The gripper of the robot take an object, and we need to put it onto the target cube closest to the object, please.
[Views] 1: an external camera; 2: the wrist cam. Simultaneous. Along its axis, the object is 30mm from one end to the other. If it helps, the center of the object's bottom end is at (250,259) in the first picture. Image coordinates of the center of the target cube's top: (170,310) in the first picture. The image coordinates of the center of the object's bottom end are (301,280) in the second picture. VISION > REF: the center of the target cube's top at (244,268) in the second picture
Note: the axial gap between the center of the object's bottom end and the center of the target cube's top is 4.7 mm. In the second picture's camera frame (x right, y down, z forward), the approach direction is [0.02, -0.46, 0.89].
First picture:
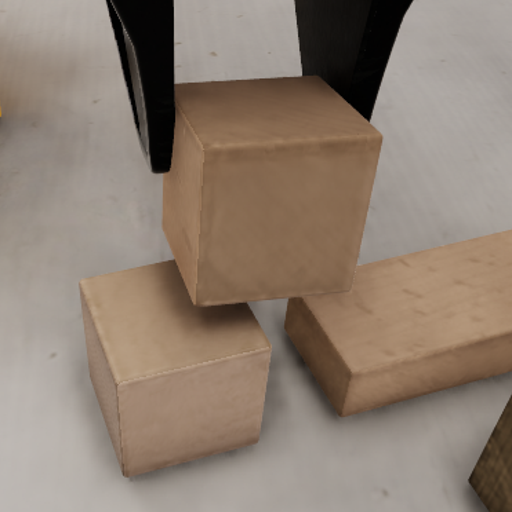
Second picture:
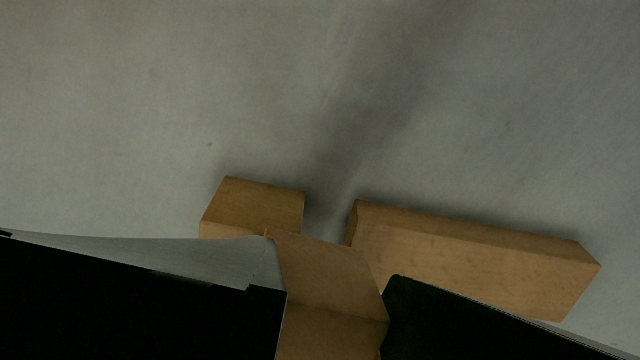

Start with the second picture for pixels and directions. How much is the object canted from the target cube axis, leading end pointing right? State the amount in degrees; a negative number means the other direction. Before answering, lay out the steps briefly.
Leading end at (301,280)
20 mm back along its center line: (304,329)
If it were straight, that would be at (296,336)
The difference has a component of 6.3 px right
At about 4.01 px/mm, that's 6.3 / 4.01 = 1.6 mm
Its back end leans asin(1.6 / 20) = 5° that way, so its leading end points left
=> -5

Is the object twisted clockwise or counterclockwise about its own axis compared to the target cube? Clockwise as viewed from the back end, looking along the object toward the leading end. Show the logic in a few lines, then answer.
Across its leading end, its midline runs from (252,269) to (347,290)
Matched to the target cube, that would run from (251,273) to (349,286)
So it's rolled about 6° clockwise
=> clockwise

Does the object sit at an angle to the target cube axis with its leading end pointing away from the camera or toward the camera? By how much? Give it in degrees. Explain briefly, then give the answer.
Leading end at (301,280)
20 mm back along its center line: (304,329)
If it were straight, that would be at (296,336)
The difference has a component of 7.8 px toward the camera
At about 2.82 px/mm, that's 7.8 / 2.82 = 2.8 mm
Its back end leans asin(2.8 / 20) = 8° that way, so its leading end points away from the camera
=> away, 8 degrees

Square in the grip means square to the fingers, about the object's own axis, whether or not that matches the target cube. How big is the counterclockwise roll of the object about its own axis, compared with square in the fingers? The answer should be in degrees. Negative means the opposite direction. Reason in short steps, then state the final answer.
Across its leading end, its midline runs from (252,269) to (347,290)
Square in the fingers, that would run from (252,270) to (348,289)
So it's rolled about 1° clockwise
=> -1

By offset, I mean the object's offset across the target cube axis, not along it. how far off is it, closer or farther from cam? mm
closer, 3.7 mm

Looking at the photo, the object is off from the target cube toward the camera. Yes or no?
Yes
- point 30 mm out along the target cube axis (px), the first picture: (170,176)
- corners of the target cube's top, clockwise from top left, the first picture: (76,277), (217,247), (275,346), (115,384)
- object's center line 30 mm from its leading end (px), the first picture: (267,107)
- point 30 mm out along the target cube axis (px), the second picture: (218,354)
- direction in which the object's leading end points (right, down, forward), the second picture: [-0.09, -0.35, 0.93]
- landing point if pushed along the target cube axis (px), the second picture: (302,269)
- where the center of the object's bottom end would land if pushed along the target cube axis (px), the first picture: (249,277)

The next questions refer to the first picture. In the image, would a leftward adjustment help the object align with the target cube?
Yes

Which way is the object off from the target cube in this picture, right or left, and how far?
Right, 14.9 mm

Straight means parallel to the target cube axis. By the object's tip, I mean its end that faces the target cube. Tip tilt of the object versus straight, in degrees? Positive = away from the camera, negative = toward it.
-9°

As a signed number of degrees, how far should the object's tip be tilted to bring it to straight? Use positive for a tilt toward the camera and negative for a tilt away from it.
-9°
